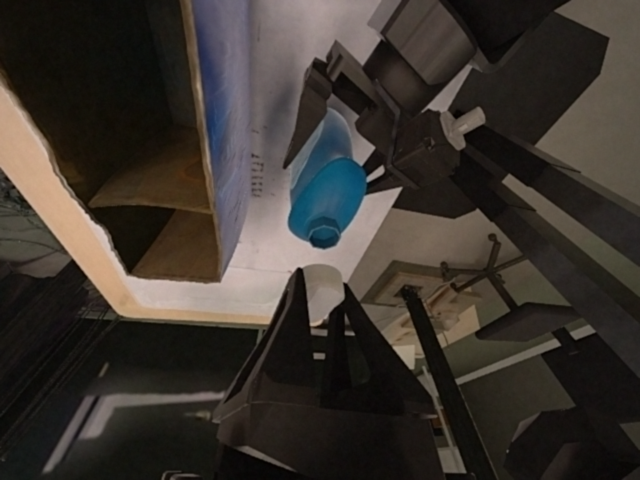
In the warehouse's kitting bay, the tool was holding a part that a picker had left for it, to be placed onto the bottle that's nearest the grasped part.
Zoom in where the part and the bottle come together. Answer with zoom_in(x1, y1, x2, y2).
zoom_in(250, 190, 390, 330)
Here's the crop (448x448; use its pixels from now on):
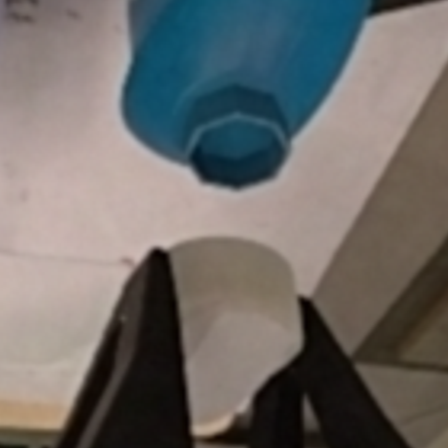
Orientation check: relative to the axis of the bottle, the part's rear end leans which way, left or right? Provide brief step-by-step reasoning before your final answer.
Leading end at [219, 283]
20 mm back along its center line: [219, 370]
If it were straight, that would be at [224, 371]
The difference has a component of 5.2 px left
At about 5.29 px/mm, that's 5.2 / 5.29 = 1.0 mm
Its rear end leans asin(1.0 / 20) = 3° that way, so its leading end points right
Answer: Left
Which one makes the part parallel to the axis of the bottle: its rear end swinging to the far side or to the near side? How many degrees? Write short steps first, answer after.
If it were straight, the part would be seen about 55° from end-on
It's seen about 54° from end-on
Its rear end leans 55 - 54 = 1° to the near side, so its leading end points to the far side
Answer: Far side, 1°
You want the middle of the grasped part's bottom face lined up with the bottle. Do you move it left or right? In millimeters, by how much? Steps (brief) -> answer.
Leading end at [219, 283], bottle at [237, 154]
Gap along the axis ≈ 35.1 mm
Pushed straight on, it lands at [212, 164]
Its miss has a component of 26.1 px left
Scale that way ≈ 4.12 px/mm
Offset = 26.1 / 4.12 = 6.3 mm
Answer: Right, 6.3 mm
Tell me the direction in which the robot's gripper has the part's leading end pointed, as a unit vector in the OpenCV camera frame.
[0.00, -0.69, 0.72]
